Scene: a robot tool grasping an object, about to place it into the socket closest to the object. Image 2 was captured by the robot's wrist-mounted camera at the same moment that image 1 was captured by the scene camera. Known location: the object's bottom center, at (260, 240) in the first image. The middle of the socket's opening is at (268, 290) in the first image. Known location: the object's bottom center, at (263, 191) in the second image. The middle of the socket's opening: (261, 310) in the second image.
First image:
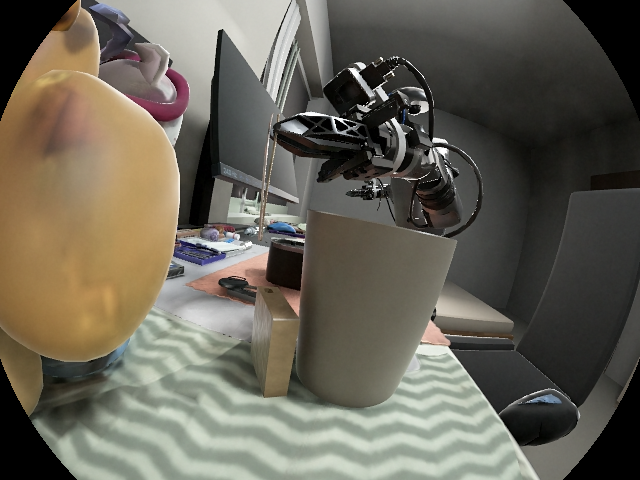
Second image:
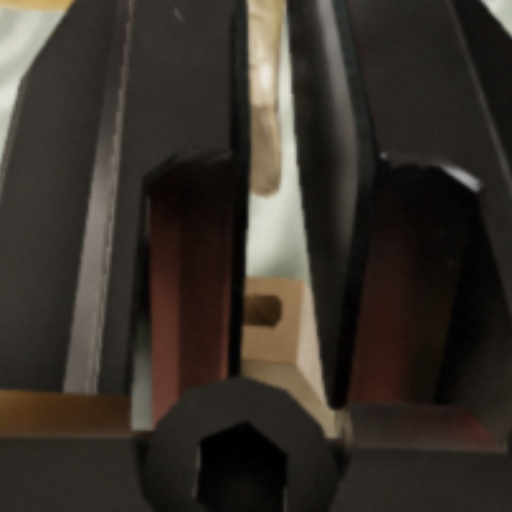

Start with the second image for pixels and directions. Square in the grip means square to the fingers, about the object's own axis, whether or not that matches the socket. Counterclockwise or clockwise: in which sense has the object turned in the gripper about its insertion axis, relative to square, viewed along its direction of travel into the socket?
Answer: Clockwise

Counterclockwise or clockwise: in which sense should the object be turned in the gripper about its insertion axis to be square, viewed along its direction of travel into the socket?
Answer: Counterclockwise

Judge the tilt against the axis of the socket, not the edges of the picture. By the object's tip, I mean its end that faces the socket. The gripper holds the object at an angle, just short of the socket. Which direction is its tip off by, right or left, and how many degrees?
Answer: Left, 15 degrees

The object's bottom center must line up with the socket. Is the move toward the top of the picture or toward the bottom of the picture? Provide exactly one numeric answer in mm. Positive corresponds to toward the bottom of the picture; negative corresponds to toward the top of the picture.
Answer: 6

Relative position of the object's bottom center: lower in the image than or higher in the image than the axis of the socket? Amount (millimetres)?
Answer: higher, 6 mm

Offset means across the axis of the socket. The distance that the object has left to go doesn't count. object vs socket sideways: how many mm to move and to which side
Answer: 9 mm, left

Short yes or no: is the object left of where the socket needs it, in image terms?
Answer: No
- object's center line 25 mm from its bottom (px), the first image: (263, 200)
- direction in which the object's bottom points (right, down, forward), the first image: [-0.05, 0.99, -0.11]
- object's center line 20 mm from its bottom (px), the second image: (262, 128)
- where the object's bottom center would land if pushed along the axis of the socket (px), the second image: (305, 265)
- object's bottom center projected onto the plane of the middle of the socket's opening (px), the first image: (253, 285)
